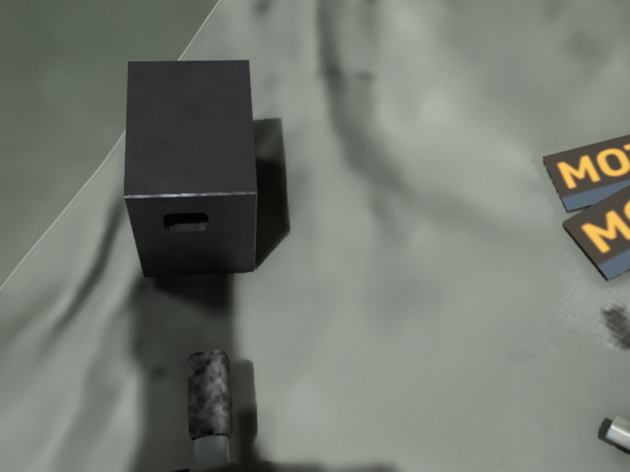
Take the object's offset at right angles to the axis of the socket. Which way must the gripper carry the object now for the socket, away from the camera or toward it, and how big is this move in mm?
Toward the camera, 6.4 mm.

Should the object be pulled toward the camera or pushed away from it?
pulled

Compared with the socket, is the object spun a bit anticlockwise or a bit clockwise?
anticlockwise

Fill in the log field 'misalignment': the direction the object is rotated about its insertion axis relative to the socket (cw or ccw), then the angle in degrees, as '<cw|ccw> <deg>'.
ccw 14

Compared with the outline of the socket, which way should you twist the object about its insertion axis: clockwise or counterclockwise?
Twist it clockwise.

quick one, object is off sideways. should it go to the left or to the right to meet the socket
to the left

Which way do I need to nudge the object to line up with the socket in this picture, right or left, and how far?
Left, 4.7 mm
